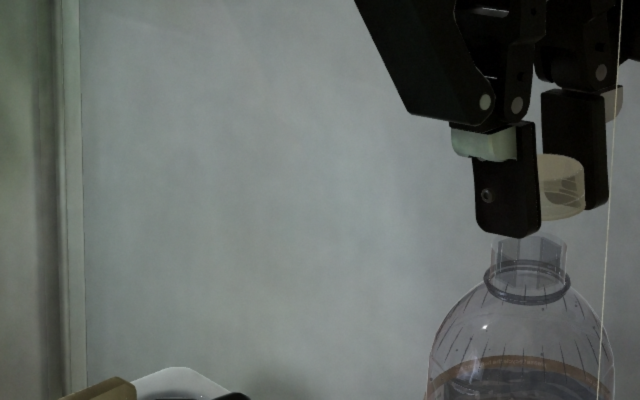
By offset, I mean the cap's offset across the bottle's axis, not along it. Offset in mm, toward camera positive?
2.4 mm
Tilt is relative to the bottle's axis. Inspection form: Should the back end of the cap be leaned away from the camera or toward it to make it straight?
The back end should be leaned 4° toward the camera.
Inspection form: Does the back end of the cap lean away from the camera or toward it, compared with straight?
The back end leans 4° away from the camera.
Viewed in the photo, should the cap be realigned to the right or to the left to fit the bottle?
Left
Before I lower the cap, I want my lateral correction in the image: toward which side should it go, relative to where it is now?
The left.
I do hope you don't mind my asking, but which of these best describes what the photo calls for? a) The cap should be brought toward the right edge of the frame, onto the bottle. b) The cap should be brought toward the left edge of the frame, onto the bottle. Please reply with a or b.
b
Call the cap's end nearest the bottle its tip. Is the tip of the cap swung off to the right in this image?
Yes.
